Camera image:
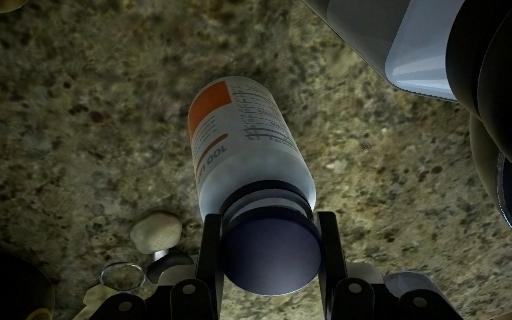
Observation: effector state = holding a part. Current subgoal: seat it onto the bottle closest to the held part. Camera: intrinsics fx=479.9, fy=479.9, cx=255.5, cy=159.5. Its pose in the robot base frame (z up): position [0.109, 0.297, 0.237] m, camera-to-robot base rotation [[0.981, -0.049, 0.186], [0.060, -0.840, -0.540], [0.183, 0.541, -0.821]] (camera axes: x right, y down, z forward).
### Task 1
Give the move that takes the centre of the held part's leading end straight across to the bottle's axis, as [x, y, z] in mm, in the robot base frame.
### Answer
[0.6, 0.2, 0.0]
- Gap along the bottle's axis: 4.5 mm
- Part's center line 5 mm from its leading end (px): [271, 256]
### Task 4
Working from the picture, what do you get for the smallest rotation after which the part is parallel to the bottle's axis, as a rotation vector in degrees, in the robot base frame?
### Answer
[3, 11, 0]
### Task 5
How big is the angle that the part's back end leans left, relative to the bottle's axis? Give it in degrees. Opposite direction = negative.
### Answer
10
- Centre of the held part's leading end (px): [270, 247]
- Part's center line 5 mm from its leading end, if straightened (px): [273, 256]
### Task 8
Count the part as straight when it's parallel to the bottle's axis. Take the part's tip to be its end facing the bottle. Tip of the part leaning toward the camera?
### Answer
No
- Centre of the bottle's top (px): [269, 238]
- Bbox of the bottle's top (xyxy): [227, 204, 311, 270]
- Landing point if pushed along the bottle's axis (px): [268, 239]
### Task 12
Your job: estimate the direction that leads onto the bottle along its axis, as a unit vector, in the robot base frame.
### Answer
[0.00, 0.00, -1.00]
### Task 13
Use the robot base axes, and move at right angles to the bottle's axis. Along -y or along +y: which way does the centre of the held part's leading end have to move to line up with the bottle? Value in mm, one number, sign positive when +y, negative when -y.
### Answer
0.2
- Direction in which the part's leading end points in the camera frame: [0.01, -0.50, 0.86]
